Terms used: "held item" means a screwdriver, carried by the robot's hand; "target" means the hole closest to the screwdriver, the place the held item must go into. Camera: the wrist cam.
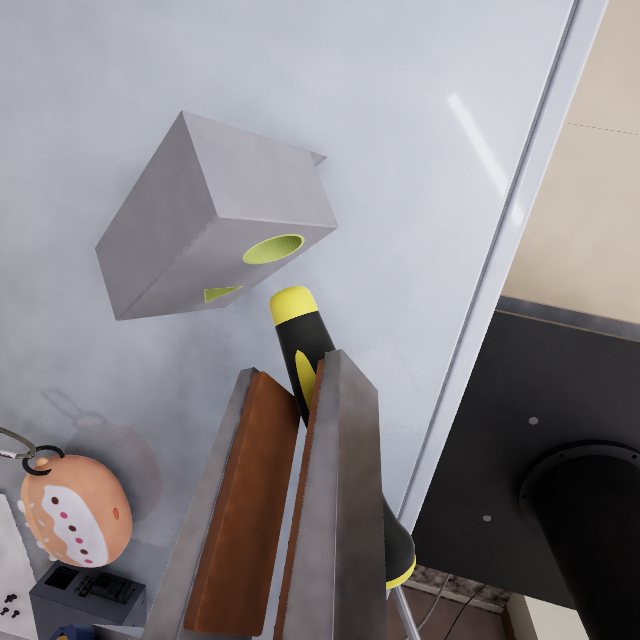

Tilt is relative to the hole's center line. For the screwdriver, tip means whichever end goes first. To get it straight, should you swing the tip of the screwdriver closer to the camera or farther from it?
farther

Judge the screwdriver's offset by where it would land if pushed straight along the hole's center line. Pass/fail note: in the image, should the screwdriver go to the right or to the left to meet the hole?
To the right
